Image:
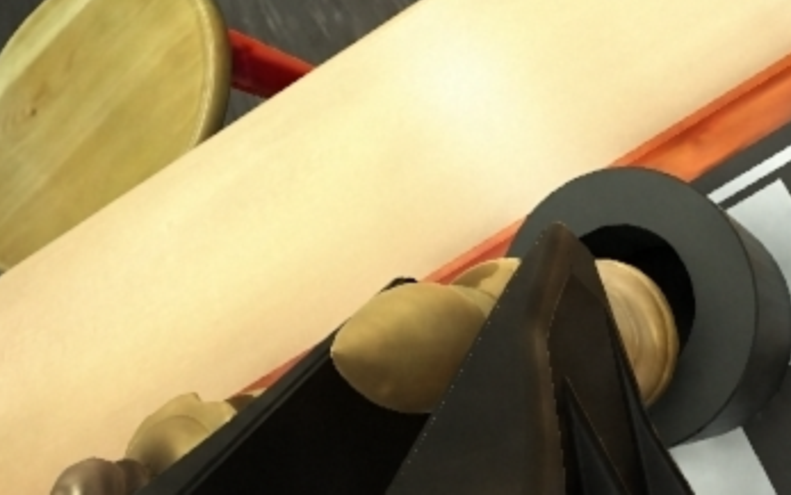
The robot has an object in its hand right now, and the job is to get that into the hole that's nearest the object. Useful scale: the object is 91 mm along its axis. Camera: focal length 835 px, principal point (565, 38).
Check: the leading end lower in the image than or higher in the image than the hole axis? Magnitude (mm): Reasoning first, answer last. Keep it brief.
Leading end at (604, 338), hole at (618, 302)
Gap along the axis ≈ 2.6 mm
Pushed straight in, it lands at (608, 338)
Its miss has a component of 37.7 px down in the image
Scale that way ≈ 5.21 px/mm
Offset = 37.7 / 5.21 = 7.2 mm
Final answer: 7.2 mm lower
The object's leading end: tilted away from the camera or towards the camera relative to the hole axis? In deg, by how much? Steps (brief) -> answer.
If it were straight, the object would be seen about 19° from end-on
It's seen about 18° from end-on
Its back end leans 19 - 18 = 1° towards the camera, so its leading end points away from the camera
Final answer: 1° away
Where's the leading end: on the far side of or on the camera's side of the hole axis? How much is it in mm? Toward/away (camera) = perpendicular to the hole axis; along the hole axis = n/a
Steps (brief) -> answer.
Leading end at (604, 338), hole at (618, 302)
Gap along the axis ≈ 2.6 mm
Pushed straight in, it lands at (608, 338)
Its miss has a component of 4.0 px away from the camera
Scale that way ≈ 4.72 px/mm
Offset = 4.0 / 4.72 = 0.8 mm
Final answer: 0.8 mm to the far side
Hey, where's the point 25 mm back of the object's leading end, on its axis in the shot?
(558, 342)
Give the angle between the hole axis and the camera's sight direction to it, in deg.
19
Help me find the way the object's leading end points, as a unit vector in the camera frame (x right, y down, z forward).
[0.35, 0.29, 0.89]
